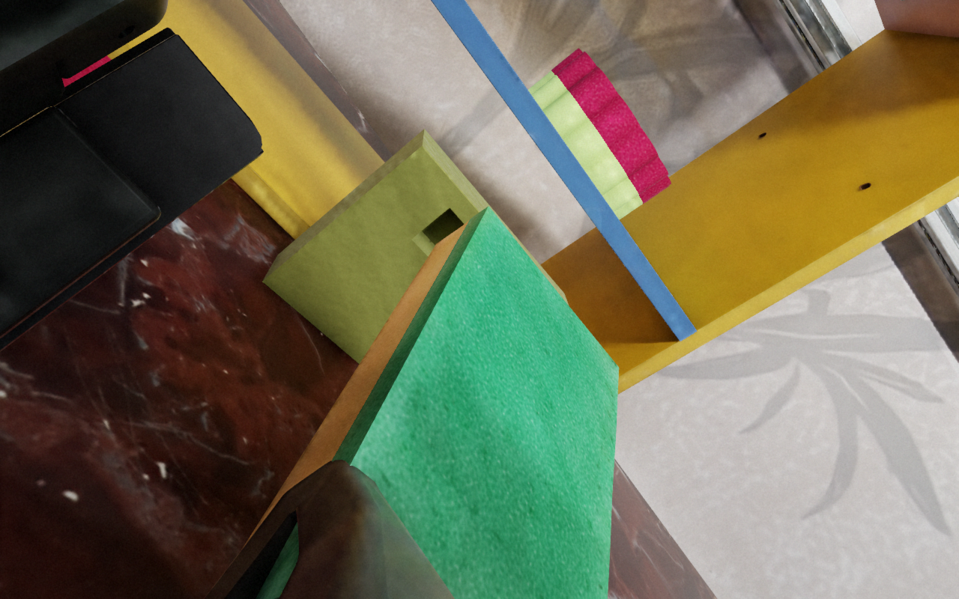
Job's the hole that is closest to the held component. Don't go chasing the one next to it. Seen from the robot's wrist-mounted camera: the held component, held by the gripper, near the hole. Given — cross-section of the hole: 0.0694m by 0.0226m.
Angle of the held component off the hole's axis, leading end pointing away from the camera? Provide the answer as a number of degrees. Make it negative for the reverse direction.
-1.2

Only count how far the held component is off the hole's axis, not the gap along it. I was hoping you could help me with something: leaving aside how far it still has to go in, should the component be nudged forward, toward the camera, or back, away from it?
back

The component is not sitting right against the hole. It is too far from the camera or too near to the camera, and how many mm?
Too near to the camera, by 28.9 mm.

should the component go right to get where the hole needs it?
no

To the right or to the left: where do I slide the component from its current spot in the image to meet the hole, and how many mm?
To the left, 17.1 mm

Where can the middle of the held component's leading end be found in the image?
(530,305)

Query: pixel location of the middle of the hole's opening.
(479,276)

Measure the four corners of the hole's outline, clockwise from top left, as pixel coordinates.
(410,238), (449,207), (542,311), (505,337)

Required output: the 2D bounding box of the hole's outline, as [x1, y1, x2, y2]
[410, 207, 542, 337]

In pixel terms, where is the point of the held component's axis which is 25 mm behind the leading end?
(516,355)

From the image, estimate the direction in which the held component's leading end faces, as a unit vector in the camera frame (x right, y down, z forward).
[0.23, -0.55, 0.80]

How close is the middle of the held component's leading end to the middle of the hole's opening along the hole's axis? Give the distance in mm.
79.6 mm

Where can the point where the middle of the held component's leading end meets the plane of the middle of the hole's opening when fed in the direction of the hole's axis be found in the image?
(506,212)
